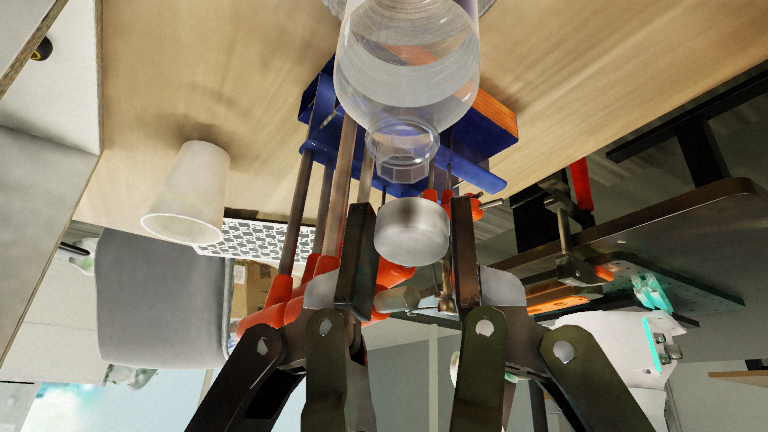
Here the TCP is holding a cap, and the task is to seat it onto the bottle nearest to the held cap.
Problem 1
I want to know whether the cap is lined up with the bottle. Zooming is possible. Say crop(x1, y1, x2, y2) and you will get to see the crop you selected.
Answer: crop(340, 130, 490, 280)
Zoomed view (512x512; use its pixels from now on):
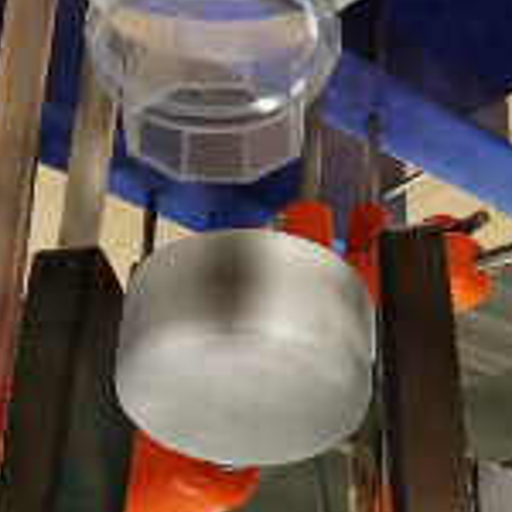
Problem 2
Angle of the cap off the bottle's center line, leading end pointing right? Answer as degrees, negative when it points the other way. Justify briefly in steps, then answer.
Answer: Leading end at [247, 311]
10 mm back along its center line: [242, 390]
If it were straight, that would be at [245, 398]
The difference has a component of 3.4 px left
At about 9.85 px/mm, that's 3.4 / 9.85 = 0.3 mm
Its tail end leans asin(0.3 / 10) = 2° that way, so its leading end points right
Answer: 2
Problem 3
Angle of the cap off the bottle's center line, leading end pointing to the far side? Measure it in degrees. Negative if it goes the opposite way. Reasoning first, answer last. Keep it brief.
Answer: Leading end at [247, 311]
10 mm back along its center line: [242, 390]
If it were straight, that would be at [245, 398]
The difference has a component of 6.7 px to the near side
At about 3.8 px/mm, that's 6.7 / 3.8 = 1.8 mm
Its tail end leans asin(1.8 / 10) = 10° that way, so its leading end points to the far side
Answer: 10
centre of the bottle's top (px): [214, 135]
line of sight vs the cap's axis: 53°
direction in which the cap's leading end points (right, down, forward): [0.10, -0.79, 0.60]
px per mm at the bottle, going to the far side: 4.9
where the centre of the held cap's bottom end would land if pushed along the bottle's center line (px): [251, 134]
